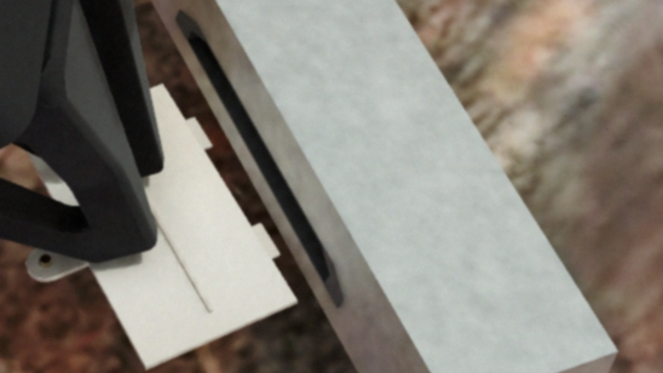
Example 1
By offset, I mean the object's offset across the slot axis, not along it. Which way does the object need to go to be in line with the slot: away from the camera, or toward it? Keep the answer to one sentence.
It needs to go toward the camera.
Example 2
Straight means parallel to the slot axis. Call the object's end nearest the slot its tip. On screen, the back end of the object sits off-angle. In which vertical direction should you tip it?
Up
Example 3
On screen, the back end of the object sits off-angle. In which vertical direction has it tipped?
Down
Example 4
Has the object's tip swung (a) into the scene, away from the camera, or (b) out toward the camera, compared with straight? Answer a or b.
b
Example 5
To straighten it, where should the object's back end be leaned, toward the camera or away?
It should be leaned toward the camera.
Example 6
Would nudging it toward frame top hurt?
No
